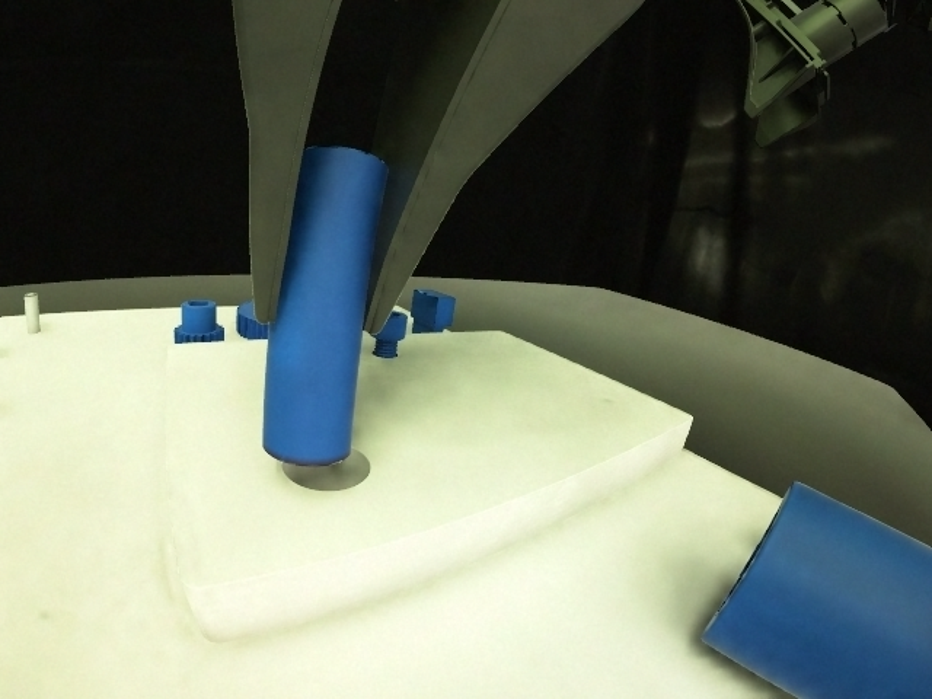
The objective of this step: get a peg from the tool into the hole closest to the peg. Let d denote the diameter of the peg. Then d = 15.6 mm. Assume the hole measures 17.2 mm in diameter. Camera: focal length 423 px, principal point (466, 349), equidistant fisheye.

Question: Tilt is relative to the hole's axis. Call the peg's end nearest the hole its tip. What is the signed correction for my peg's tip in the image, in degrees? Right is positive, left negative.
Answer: 3°
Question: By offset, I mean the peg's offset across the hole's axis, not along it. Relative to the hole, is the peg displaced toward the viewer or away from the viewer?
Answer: Toward the viewer
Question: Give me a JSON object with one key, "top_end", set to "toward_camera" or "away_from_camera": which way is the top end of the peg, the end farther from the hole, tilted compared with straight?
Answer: {"top_end": "away_from_camera"}
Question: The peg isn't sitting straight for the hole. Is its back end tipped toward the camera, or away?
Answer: Away
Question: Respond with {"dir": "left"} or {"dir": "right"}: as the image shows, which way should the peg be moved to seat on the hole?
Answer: {"dir": "right"}
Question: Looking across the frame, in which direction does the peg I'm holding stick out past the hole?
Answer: To the left.
